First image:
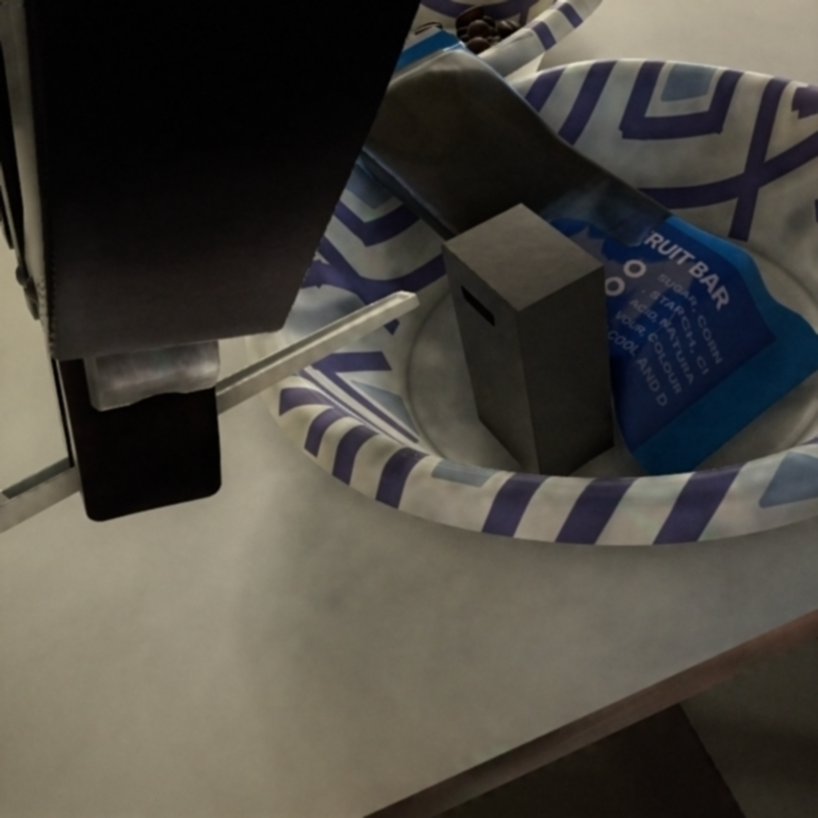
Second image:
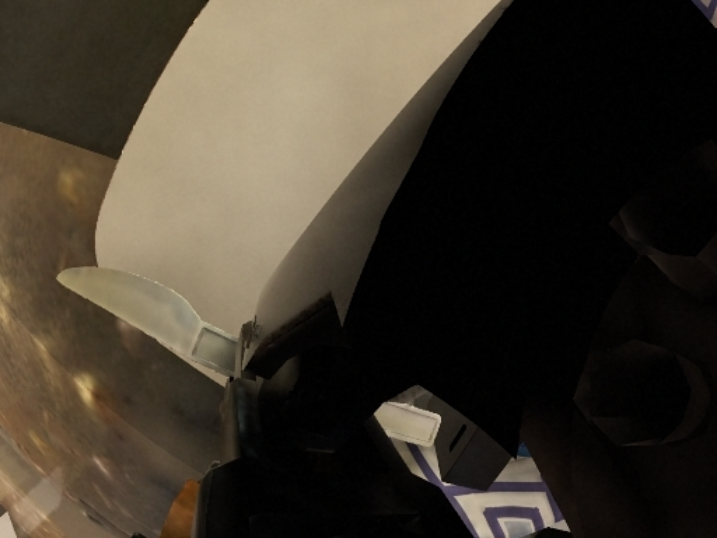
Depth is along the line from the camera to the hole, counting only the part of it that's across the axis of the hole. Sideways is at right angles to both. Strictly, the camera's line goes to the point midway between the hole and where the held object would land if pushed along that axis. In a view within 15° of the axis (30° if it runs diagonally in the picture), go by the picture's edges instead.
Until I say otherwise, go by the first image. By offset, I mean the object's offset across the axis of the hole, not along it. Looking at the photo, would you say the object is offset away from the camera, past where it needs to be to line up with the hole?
No

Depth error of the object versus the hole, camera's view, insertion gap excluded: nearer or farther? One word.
nearer

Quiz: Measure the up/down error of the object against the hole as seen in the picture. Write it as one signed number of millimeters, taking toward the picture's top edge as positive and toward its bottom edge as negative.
+7.1 mm

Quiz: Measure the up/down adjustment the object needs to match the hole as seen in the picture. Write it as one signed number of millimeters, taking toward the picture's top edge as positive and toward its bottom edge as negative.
-7.1 mm
